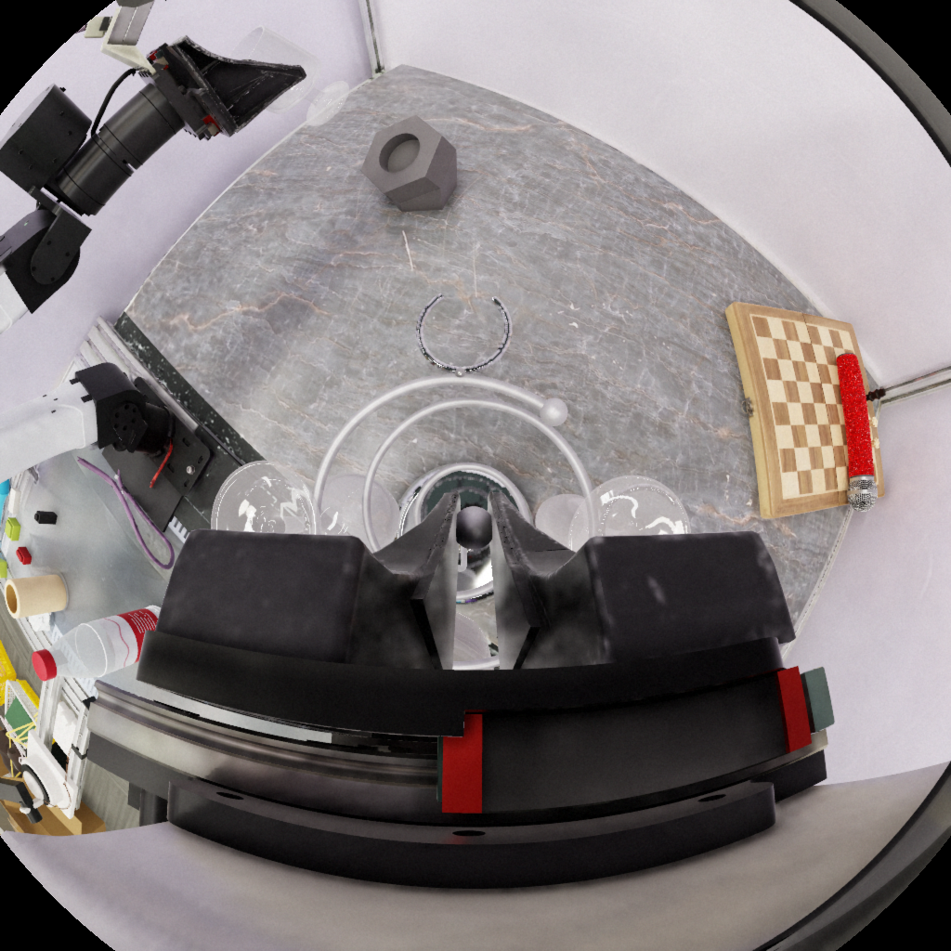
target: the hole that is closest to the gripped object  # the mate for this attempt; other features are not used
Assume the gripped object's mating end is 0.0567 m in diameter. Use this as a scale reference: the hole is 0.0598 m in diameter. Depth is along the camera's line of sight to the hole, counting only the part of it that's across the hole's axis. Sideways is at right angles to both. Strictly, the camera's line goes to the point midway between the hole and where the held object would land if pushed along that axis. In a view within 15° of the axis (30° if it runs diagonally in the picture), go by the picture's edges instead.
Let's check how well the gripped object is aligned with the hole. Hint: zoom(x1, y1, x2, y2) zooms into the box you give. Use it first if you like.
zoom(280, 20, 490, 230)
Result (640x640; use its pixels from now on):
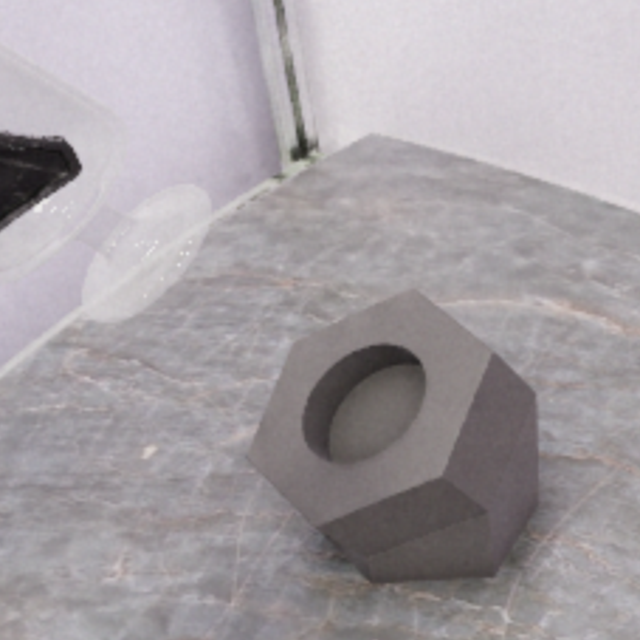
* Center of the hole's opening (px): (362, 402)
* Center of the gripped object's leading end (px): (150, 255)
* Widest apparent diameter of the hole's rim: 141 px
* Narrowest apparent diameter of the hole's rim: 98 px
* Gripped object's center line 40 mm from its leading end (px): (61, 204)
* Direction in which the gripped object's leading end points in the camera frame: [0.46, -0.15, 0.88]
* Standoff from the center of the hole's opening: 141.9 mm
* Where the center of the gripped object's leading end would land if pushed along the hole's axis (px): (373, 407)
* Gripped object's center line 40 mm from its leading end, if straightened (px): (68, 206)
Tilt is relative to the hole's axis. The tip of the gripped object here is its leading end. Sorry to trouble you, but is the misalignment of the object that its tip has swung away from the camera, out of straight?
No
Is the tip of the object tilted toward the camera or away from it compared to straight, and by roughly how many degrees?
Toward the camera, 7.6°
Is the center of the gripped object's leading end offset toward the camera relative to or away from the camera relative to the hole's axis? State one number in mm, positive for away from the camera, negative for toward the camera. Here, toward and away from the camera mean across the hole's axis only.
-6.6
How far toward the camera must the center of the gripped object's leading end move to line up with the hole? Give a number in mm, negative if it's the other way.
-6.6
